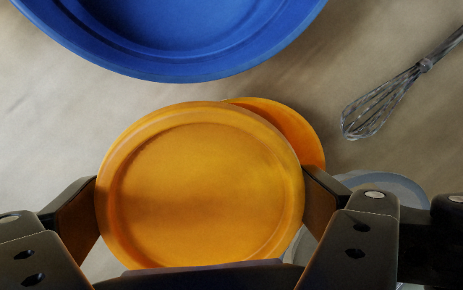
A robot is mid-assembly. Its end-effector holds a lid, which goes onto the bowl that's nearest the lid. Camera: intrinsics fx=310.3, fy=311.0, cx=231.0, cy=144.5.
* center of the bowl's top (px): (243, 184)
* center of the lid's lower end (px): (203, 201)
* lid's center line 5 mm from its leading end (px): (203, 207)
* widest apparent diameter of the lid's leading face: 208 px
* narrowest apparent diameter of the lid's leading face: 181 px
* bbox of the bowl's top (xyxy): [152, 98, 325, 258]
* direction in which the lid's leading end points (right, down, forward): [-0.10, -0.33, 0.94]
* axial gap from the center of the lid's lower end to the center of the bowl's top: 9.9 mm
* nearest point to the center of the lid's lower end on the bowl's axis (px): (249, 195)
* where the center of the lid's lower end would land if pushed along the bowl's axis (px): (200, 189)
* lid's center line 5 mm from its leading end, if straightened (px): (204, 207)
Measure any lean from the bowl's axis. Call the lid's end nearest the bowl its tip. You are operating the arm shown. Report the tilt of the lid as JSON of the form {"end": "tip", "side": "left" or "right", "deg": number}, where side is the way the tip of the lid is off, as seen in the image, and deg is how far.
{"end": "tip", "side": "right", "deg": 6}
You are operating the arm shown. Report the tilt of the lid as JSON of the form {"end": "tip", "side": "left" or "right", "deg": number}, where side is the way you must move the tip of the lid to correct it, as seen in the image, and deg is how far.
{"end": "tip", "side": "left", "deg": 6}
